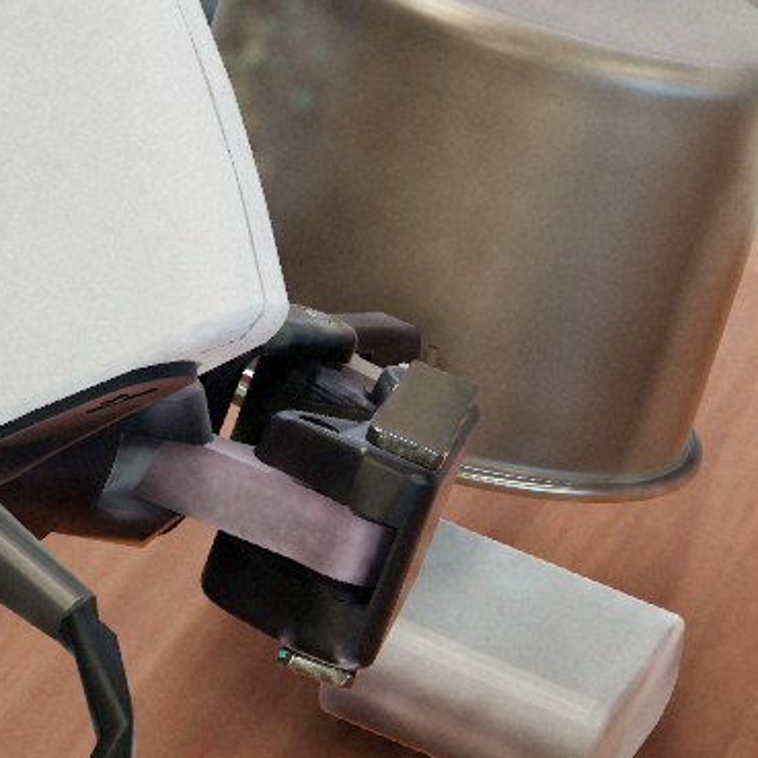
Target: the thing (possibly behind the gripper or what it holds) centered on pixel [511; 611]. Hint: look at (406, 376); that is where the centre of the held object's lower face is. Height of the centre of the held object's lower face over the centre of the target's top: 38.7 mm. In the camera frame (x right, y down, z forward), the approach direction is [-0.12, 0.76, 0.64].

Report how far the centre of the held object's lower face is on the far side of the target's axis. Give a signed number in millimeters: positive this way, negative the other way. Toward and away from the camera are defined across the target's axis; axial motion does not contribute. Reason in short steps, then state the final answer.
Lower end at (406, 376), target at (511, 611)
Gap along the axis ≈ 38.7 mm
Pushed straight on, it lands at (384, 562)
Its miss has a component of 31.7 px to the far side
Scale that way ≈ 4.06 px/mm
Offset = 31.7 / 4.06 = 7.8 mm
Final answer: +7.8
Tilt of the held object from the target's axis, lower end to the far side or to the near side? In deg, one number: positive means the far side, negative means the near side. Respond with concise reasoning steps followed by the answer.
If it were straight, the held object would be seen about 51° from end-on
It's seen about 74° from end-on
Its rear end leans 74 - 51 = 23° to the far side, so its lower end points to the near side
Final answer: -23
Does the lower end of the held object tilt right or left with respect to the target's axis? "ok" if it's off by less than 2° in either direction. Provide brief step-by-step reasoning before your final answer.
Lower end at (406, 376)
50 mm back along its center line: (502, 80)
If it were straight, that would be at (437, 118)
The difference has a component of 57.7 px right
At about 6.58 px/mm, that's 57.7 / 6.58 = 8.8 mm
Its rear end leans asin(8.8 / 50) = 10° that way, so its lower end points left
Final answer: Left
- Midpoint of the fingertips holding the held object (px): (276, 345)
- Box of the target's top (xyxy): [337, 506, 684, 720]
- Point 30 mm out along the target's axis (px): (532, 468)
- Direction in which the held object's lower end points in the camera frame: [-0.31, 0.91, 0.29]
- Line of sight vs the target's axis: 49°
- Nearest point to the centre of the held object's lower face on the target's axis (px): (538, 426)
